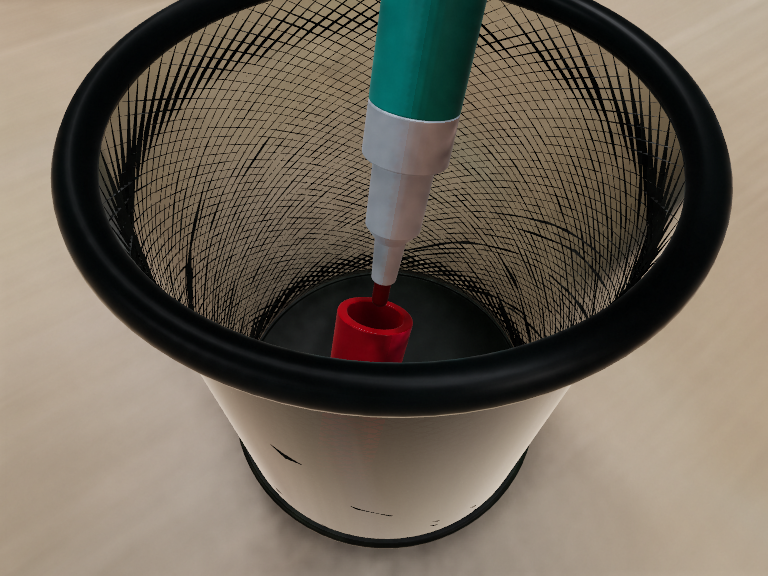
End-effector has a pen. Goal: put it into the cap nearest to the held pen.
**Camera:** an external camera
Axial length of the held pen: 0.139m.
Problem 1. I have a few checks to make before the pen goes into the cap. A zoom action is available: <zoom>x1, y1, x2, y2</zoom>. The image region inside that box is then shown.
<zoom>310, 140, 510, 340</zoom>
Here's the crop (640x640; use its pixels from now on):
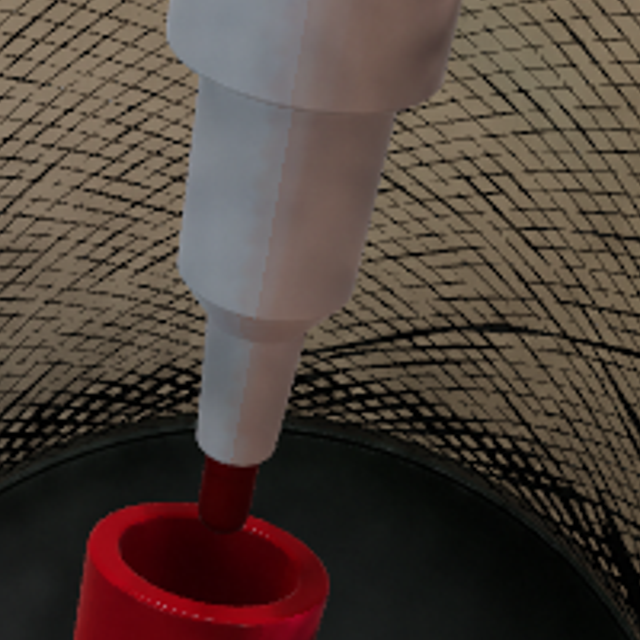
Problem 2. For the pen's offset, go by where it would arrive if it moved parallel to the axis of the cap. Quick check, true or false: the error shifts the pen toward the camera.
False
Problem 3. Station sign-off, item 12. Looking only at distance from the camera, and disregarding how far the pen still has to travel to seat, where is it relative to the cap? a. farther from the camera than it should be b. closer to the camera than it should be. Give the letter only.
a
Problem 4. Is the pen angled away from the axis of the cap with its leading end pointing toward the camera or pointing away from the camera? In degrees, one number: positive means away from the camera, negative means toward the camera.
12
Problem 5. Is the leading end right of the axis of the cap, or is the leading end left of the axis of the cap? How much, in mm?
0 mm
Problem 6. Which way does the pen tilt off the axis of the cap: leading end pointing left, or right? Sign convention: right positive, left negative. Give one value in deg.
2
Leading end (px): (220, 527)
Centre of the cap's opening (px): (210, 557)
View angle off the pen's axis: 52°
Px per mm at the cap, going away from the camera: 6.7
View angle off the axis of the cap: 63°
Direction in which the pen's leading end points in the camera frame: [-0.15, 0.80, 0.59]
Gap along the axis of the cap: 2 mm
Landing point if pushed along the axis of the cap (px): (215, 551)
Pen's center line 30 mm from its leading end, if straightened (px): (314, 95)
